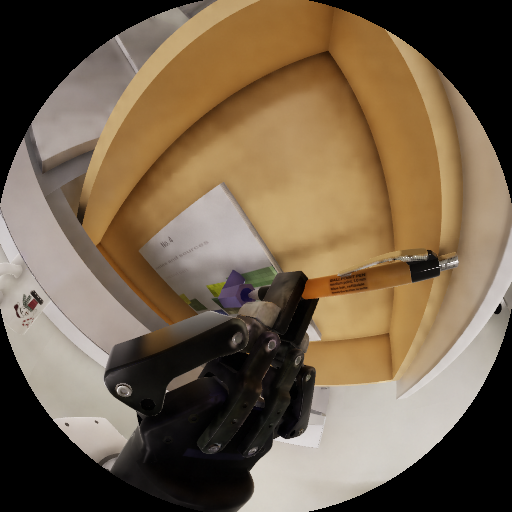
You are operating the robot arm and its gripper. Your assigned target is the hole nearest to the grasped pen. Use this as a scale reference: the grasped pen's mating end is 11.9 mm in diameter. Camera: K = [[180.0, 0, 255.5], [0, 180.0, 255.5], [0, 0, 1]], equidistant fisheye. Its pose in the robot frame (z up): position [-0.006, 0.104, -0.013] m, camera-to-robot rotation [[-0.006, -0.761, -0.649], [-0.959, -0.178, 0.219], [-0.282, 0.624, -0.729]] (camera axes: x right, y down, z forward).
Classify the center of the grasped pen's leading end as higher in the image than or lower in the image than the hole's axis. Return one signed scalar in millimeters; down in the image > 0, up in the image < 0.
0
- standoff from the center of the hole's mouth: 9 mm

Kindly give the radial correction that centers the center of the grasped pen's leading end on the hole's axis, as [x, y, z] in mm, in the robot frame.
[-0.8, -1.8, -2.1]
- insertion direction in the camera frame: [-0.53, 0.26, 0.81]

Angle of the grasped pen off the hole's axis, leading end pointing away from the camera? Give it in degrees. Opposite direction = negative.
-7
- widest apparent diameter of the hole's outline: 15 px
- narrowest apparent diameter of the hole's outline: 13 px

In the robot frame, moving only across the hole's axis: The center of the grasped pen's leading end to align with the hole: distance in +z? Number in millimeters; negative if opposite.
-2
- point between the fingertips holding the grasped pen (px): (299,283)
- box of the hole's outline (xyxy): [240, 287, 253, 302]
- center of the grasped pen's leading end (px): (249,295)

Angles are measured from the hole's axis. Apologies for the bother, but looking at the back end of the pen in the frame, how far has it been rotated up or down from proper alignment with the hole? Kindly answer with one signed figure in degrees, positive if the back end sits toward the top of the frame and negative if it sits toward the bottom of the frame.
-2°

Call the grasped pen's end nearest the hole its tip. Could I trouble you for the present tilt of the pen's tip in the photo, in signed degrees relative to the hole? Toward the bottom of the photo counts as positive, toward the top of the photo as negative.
-2°
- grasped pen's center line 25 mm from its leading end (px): (271,293)
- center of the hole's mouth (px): (247,295)
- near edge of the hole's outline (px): (240,296)
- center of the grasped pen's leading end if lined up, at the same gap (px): (252,294)

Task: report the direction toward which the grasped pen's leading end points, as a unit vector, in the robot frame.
[-0.64, 0.74, -0.22]
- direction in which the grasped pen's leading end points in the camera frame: [-0.64, 0.22, 0.74]
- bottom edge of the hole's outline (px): (248,302)
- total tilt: 8°
